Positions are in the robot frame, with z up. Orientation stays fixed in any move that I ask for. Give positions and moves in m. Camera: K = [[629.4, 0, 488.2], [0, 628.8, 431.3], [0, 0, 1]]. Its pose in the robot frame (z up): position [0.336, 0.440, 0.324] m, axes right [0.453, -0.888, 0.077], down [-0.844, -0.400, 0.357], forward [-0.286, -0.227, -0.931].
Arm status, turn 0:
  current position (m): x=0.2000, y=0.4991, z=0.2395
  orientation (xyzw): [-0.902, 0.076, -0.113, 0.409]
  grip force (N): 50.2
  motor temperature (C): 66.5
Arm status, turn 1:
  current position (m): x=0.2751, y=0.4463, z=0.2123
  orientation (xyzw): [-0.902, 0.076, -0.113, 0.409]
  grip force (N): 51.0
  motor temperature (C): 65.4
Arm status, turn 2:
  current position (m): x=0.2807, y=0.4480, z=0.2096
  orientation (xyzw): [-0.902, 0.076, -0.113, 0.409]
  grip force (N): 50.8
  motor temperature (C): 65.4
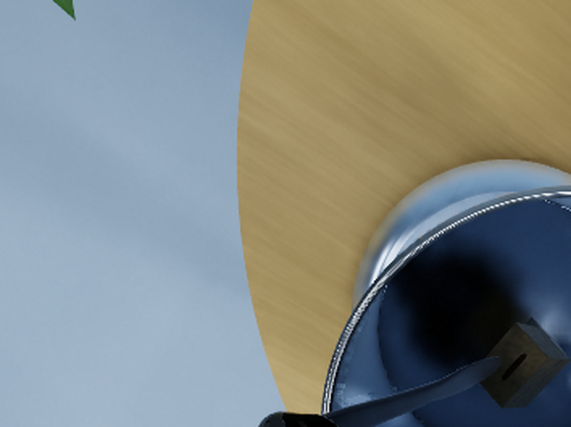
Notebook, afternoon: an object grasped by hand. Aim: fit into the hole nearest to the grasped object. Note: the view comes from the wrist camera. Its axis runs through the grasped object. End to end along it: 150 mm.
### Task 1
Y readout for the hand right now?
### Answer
0.4480

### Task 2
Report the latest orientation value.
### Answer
[-0.902, 0.076, -0.113, 0.409]

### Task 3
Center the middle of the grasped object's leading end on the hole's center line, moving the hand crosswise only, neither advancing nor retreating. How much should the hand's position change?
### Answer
x=0.0011, y=-0.0010, z=0.0007
